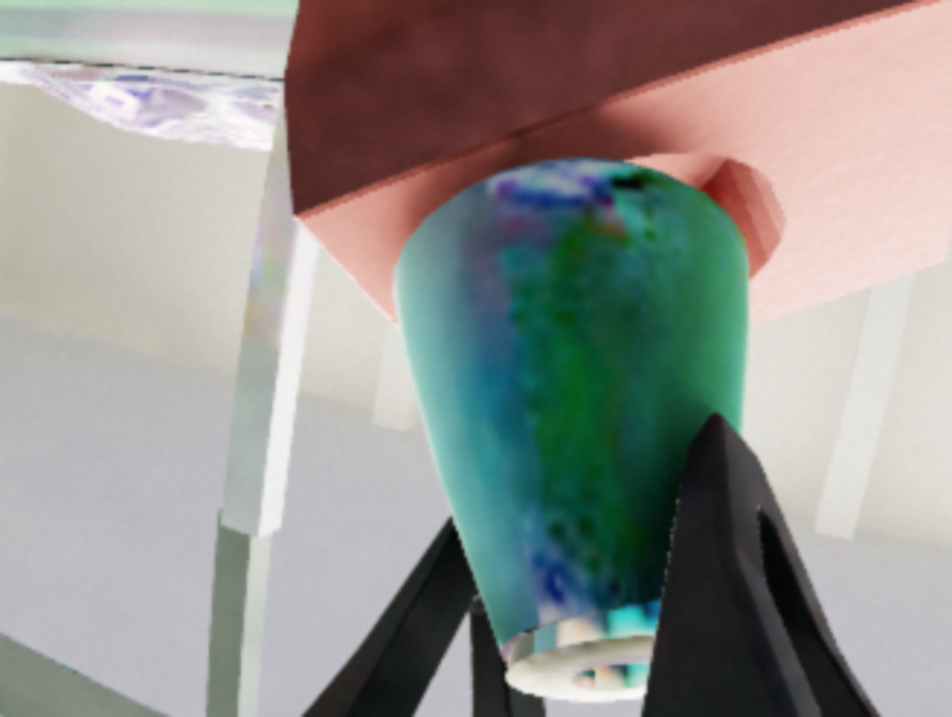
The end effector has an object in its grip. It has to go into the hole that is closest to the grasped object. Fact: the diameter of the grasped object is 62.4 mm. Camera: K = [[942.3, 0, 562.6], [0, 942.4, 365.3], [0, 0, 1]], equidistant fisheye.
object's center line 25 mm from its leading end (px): (581, 391)
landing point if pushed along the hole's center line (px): (559, 236)

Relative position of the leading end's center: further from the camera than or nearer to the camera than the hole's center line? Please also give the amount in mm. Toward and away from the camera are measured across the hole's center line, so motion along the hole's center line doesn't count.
15.7 mm nearer

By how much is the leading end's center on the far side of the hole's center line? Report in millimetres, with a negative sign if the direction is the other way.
-15.7

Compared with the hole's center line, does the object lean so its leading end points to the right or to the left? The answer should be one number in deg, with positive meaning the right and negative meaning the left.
8

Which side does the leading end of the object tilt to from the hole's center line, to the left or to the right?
right
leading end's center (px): (570, 273)
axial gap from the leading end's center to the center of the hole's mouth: 8.3 mm

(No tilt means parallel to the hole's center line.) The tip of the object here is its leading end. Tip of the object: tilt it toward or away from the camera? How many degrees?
Toward, 9°
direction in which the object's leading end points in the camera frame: [-0.07, -0.82, 0.57]
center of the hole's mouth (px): (631, 262)
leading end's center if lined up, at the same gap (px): (643, 296)
